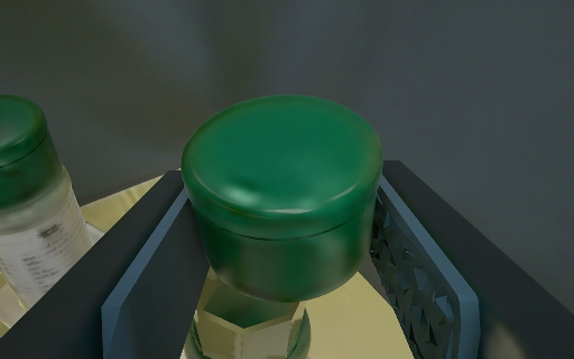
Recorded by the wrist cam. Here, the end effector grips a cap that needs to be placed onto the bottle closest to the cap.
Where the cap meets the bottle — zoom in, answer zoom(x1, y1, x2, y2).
zoom(110, 59, 410, 359)
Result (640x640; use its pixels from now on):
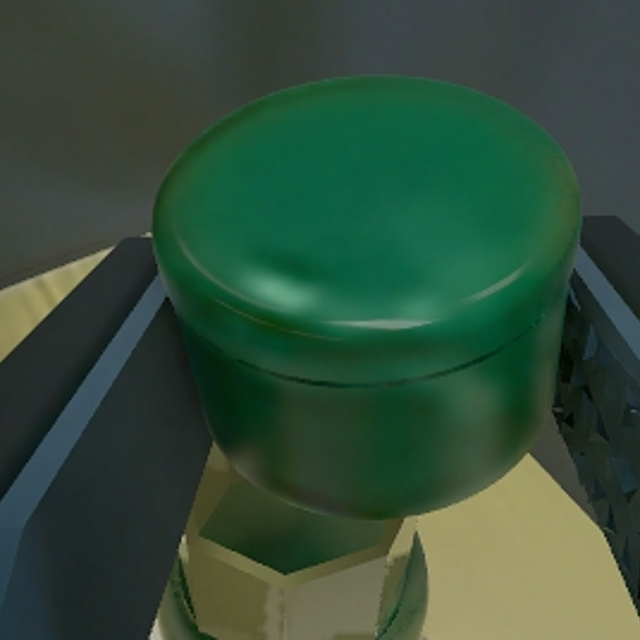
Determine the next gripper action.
Tilt the cap's top 6.8 degrees right, pivoting on its lower end. Shift the cap 7.9 mm left. Then guide it straight on.
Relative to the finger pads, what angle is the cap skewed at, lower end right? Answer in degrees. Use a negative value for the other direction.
0.7
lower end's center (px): (377, 368)
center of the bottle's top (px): (295, 464)
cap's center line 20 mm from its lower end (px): (366, 208)
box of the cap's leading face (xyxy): [202, 251, 554, 523]
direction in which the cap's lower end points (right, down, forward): [0.05, 0.75, 0.66]
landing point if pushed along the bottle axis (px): (366, 466)
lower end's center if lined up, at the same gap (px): (297, 364)
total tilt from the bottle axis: 7.0 degrees
